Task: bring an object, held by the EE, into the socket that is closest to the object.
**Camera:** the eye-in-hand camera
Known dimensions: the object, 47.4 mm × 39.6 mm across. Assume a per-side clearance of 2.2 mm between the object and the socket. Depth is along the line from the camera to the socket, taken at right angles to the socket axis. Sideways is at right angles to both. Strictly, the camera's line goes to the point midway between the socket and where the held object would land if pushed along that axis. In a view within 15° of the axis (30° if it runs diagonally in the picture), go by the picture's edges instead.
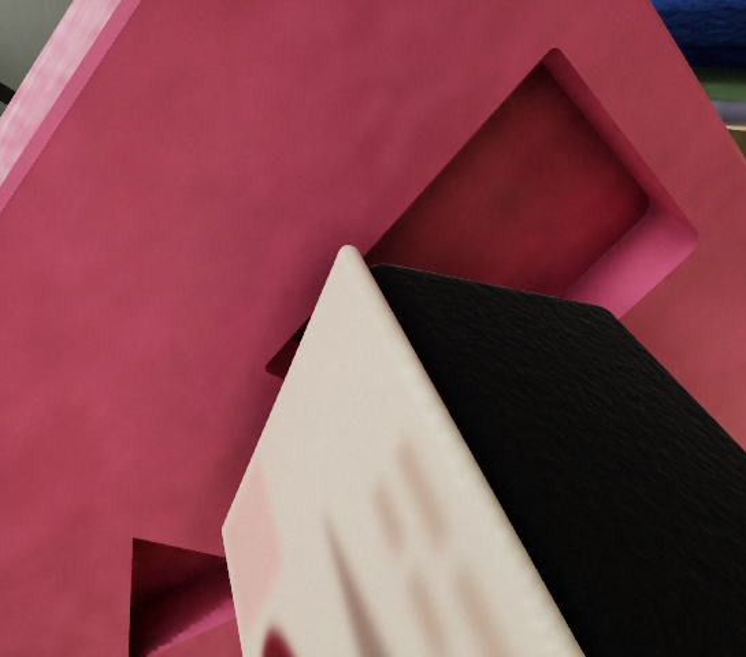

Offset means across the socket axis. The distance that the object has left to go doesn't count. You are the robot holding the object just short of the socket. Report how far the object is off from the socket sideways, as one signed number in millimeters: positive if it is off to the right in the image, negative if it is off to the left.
-19 mm
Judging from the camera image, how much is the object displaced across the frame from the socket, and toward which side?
19 mm toward the left
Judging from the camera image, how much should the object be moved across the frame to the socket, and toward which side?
19 mm toward the right
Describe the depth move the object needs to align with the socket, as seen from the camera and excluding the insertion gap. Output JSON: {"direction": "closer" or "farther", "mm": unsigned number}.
{"direction": "closer", "mm": 2}
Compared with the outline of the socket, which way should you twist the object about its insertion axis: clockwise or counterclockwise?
Twist it clockwise.
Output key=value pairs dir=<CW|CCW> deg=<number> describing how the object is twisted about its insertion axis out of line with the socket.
dir=CCW deg=21
